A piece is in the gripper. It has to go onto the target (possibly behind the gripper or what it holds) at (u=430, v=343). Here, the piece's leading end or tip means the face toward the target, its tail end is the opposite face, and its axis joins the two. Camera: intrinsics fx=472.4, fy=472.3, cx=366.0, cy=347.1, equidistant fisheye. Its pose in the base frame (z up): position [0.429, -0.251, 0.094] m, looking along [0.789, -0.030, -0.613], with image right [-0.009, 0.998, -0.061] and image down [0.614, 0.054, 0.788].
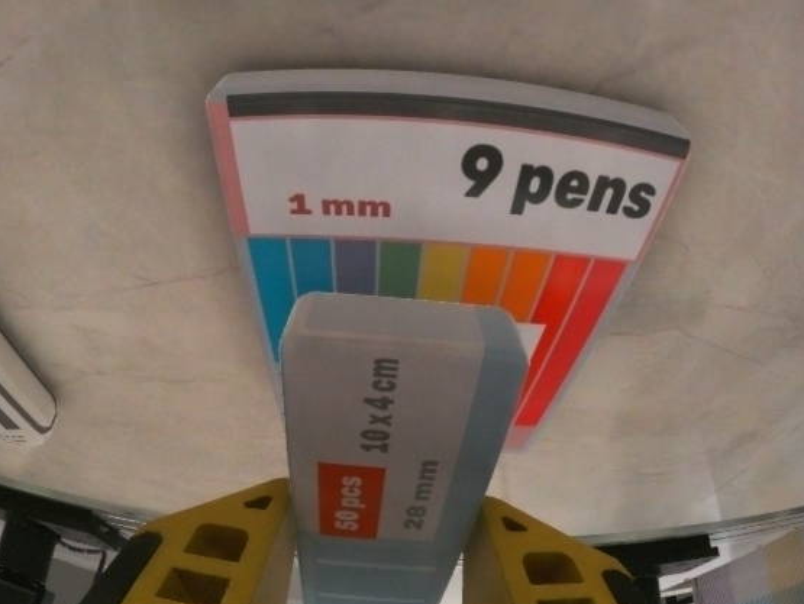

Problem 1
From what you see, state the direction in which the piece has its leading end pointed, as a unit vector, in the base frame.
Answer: [0.30, 0.01, -0.95]
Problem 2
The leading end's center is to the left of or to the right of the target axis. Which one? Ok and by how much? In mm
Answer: 11 mm left
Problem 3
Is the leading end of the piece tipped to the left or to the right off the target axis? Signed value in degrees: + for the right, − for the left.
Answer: -1
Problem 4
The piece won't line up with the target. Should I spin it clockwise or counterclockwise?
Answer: Spin it 2° counterclockwise.
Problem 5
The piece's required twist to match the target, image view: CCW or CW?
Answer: CCW
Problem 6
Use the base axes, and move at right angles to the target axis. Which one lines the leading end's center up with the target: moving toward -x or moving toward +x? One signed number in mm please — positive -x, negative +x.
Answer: 3
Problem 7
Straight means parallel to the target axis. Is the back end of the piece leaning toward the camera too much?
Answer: Yes
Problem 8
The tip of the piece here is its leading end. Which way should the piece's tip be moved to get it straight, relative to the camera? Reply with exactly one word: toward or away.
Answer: toward
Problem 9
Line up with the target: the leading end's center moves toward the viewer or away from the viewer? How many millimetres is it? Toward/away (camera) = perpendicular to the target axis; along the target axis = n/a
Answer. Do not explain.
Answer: 2 mm toward
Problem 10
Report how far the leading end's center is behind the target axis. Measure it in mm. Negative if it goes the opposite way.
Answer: 2
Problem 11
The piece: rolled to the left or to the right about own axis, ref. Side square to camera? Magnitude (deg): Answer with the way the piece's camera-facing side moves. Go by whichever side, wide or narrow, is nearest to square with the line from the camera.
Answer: 3° right
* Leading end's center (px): x=383, y=487
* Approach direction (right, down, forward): [0.06, -0.79, 0.61]
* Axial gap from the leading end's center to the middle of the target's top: 41 mm
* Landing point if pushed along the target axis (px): x=390, y=348
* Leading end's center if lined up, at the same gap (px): x=432, y=484
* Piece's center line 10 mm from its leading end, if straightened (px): x=381, y=528
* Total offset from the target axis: 11 mm
